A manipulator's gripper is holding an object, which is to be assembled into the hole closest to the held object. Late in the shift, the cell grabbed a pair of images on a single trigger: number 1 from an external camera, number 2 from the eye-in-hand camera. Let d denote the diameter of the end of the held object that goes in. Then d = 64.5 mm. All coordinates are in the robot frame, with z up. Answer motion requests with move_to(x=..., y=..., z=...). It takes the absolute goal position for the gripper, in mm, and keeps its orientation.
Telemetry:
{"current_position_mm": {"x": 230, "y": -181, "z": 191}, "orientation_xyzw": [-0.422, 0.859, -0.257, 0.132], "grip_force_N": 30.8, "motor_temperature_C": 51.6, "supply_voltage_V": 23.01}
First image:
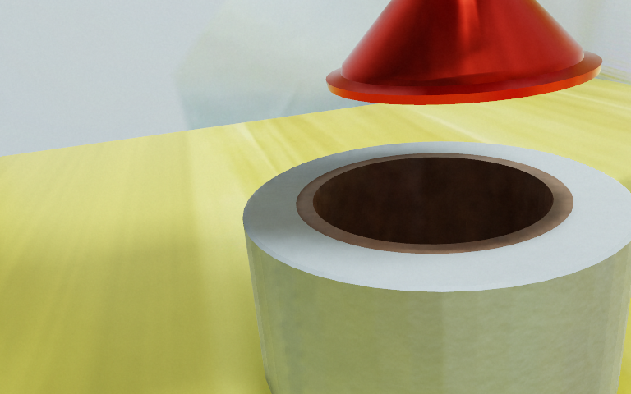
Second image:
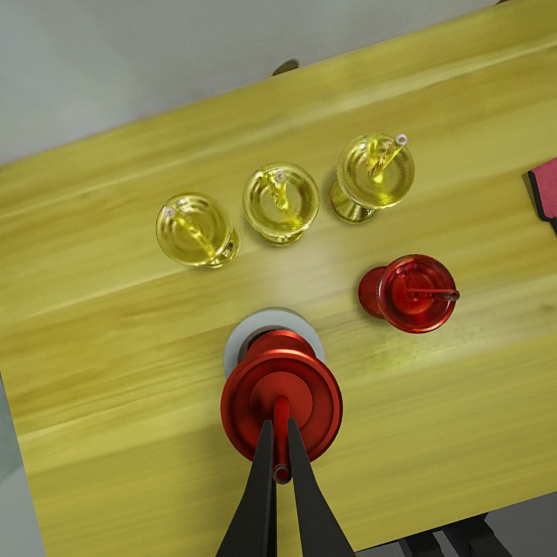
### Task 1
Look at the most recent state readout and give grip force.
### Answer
30.8 N
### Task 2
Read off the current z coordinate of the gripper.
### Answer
191
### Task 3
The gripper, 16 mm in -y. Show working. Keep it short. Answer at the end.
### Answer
Now at {"x": 230, "y": -181, "z": 191}
Move by {"x": 0, "y": -16, "z": 0}
x: 230 + 0 = 230
y: -181 - 16 = -197
z: 191 + 0 = 191
Final answer: move_to(x=230, y=-197, z=191)
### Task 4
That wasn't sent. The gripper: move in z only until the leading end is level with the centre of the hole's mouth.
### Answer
move_to(x=230, y=-181, z=157)
